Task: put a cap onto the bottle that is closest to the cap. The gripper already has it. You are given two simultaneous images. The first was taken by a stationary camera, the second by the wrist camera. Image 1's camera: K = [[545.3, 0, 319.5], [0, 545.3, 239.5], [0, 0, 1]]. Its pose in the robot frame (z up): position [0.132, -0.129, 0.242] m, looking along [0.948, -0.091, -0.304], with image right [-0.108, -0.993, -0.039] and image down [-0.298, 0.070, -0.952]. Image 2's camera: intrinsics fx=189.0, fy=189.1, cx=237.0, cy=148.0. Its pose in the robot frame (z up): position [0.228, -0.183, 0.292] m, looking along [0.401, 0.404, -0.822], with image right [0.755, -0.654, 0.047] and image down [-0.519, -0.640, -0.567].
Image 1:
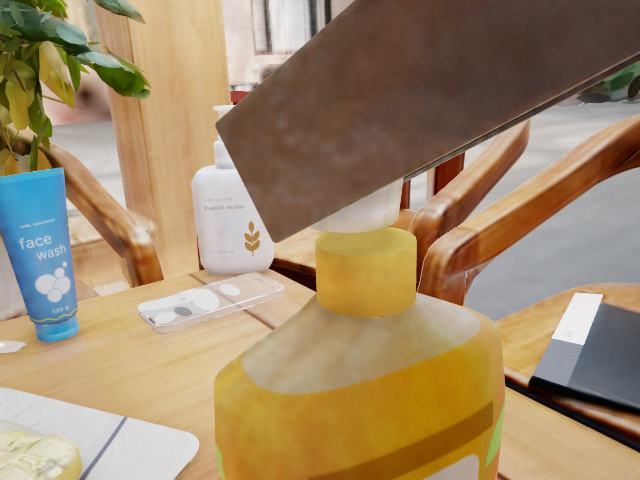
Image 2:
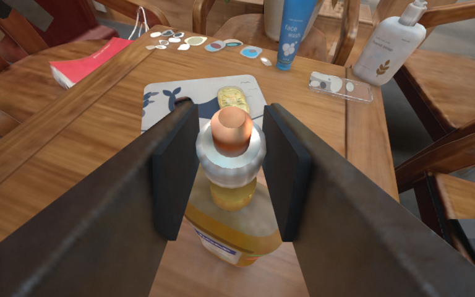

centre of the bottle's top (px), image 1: [365, 239]
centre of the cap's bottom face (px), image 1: [336, 209]
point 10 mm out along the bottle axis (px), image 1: [364, 200]
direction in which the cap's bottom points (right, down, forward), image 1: [-0.06, 0.92, 0.39]
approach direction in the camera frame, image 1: [0.04, 0.95, 0.30]
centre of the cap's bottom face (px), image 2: [231, 158]
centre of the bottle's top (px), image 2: [233, 178]
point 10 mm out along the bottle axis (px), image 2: [233, 169]
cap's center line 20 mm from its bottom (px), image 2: [231, 139]
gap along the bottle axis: 0.71 cm
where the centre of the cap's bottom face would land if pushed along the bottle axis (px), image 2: [231, 165]
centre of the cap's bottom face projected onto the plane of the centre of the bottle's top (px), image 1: [336, 236]

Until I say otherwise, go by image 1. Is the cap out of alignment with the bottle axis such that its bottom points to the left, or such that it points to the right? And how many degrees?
6.1° left

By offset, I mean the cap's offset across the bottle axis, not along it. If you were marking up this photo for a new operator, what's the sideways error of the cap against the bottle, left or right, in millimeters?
Left, 7.1 mm

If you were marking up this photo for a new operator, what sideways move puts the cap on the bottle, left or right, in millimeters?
Right, 7.1 mm

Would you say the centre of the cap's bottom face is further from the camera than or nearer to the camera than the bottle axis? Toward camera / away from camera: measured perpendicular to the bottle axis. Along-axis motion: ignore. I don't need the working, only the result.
further

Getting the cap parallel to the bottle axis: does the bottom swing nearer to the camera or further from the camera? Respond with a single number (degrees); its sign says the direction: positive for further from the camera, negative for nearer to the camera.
-4.9

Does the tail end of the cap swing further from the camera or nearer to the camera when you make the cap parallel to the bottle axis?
further

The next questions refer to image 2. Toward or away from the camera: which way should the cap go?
Toward the camera

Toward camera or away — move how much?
7.6 mm toward the camera.
